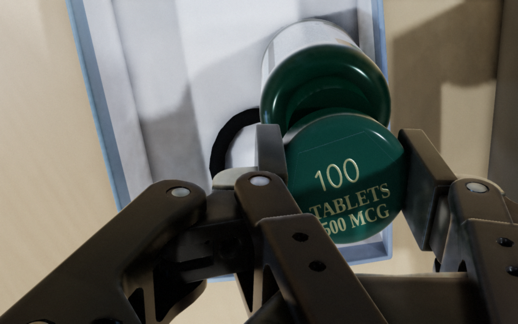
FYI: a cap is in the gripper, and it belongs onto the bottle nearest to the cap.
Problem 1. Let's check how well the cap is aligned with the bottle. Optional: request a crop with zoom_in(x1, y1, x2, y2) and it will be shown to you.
zoom_in(220, 80, 430, 290)
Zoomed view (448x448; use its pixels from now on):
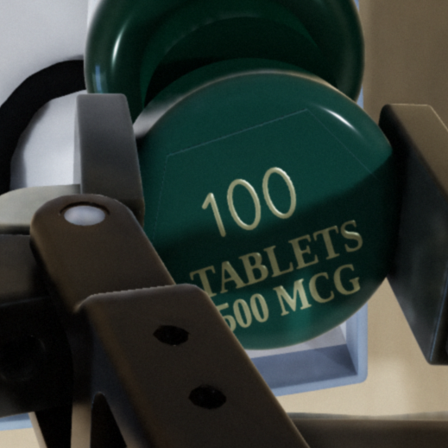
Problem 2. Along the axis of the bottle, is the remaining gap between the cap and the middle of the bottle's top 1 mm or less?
no
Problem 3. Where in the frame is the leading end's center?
[244, 186]
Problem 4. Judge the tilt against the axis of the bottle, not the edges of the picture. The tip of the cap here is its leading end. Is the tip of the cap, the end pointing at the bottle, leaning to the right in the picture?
No
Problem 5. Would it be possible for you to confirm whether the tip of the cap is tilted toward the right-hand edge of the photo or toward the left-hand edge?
It is tilted toward the left-hand edge.
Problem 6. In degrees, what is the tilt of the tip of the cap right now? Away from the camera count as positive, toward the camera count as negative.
+6°
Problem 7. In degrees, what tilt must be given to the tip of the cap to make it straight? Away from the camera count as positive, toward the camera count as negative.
-6°
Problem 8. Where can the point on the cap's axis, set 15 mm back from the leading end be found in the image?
[260, 214]
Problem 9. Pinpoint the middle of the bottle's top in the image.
[241, 112]
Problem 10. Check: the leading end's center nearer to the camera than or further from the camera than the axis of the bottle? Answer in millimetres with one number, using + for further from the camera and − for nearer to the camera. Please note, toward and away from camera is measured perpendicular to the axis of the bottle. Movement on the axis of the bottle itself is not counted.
7
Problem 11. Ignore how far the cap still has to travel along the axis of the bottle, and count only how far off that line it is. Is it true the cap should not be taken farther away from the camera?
Yes
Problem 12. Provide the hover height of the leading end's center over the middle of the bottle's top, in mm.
12 mm
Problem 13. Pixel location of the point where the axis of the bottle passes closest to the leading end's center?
[250, 137]
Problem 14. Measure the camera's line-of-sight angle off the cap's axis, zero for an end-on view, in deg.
17°
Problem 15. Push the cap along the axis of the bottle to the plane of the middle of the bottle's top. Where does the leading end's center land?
[236, 158]
